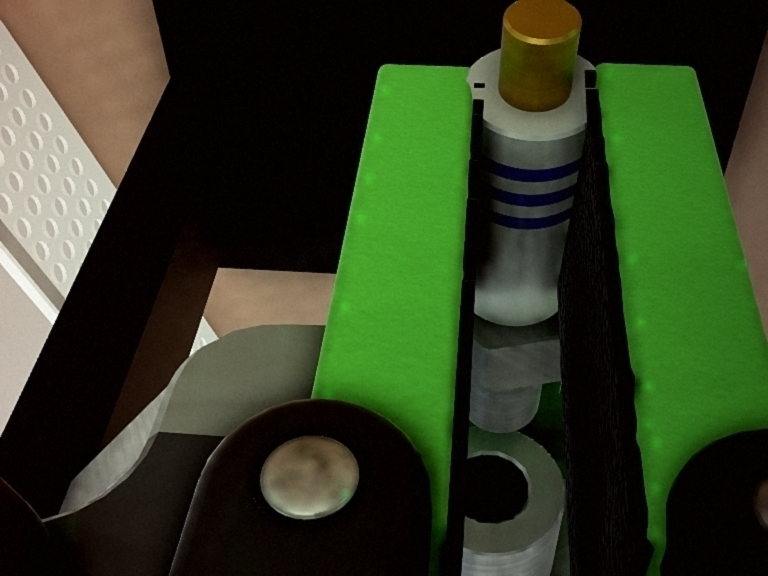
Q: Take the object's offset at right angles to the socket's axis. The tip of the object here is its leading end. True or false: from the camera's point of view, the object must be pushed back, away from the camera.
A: False

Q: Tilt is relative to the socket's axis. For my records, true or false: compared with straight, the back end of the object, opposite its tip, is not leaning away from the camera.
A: True

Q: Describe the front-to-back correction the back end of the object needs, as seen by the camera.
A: Leaning away from the camera

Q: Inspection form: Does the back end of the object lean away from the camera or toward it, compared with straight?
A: The back end leans 8° toward the camera.
